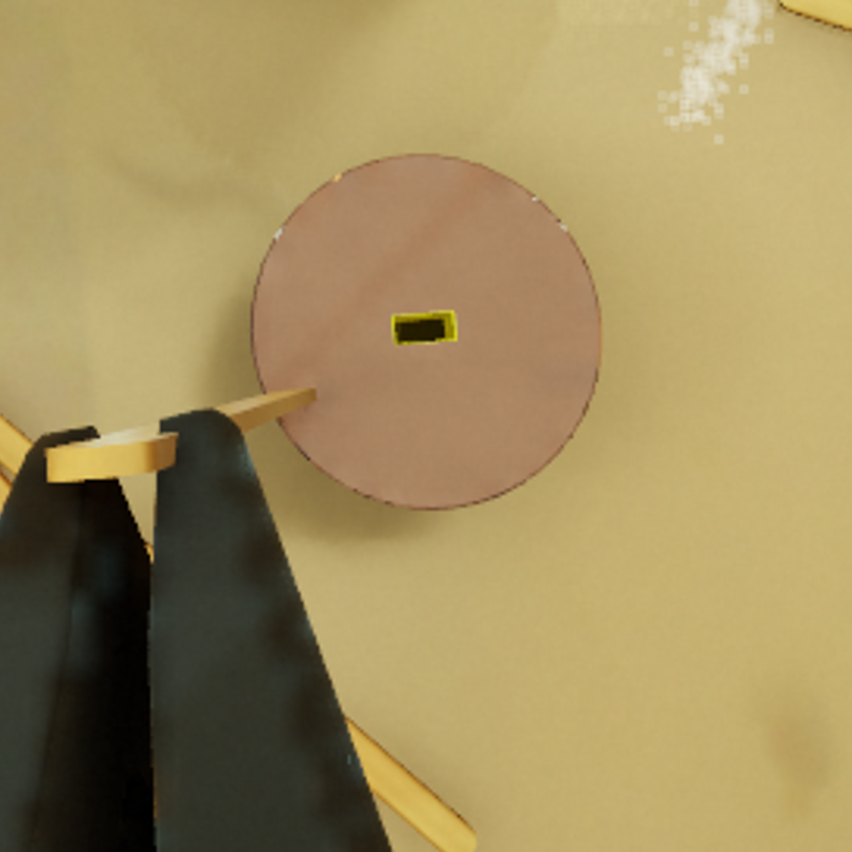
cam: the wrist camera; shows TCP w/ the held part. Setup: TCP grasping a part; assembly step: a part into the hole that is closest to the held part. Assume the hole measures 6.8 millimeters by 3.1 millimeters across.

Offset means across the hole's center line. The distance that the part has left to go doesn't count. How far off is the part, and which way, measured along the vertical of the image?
8 mm toward the bottom

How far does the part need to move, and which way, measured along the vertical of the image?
8 mm toward the top

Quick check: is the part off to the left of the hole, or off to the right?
It's off to the left.

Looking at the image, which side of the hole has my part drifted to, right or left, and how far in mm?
Left, 15 mm
